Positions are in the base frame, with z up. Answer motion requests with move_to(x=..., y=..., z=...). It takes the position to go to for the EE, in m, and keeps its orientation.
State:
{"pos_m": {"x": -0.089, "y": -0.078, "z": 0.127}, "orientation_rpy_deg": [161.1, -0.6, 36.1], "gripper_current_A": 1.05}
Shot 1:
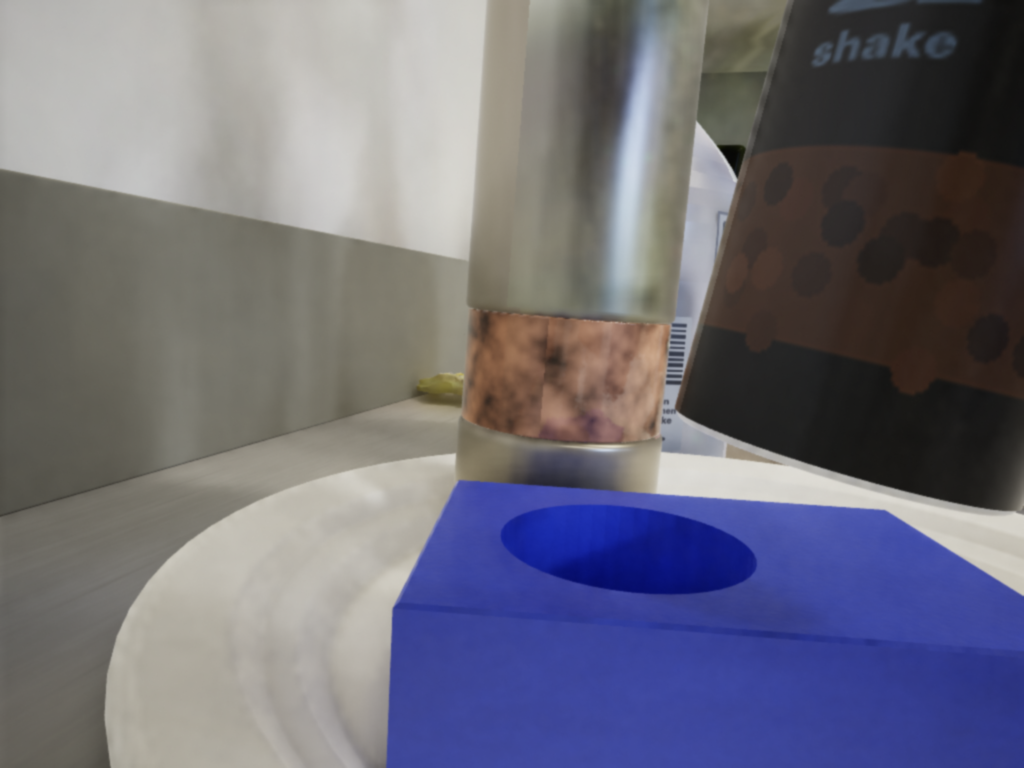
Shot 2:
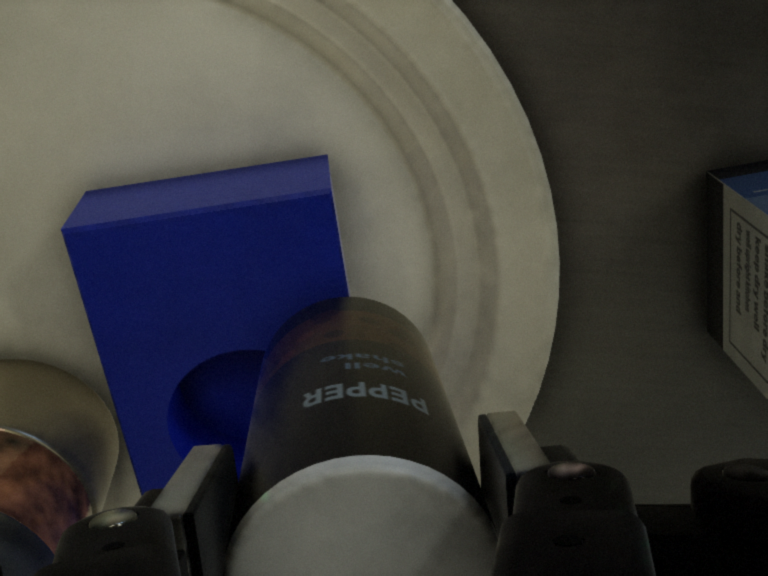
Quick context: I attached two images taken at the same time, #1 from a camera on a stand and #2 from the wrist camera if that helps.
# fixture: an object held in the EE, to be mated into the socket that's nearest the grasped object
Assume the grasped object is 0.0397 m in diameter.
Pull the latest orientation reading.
[161.1, -0.6, 36.1]
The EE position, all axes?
{"x": -0.089, "y": -0.078, "z": 0.127}
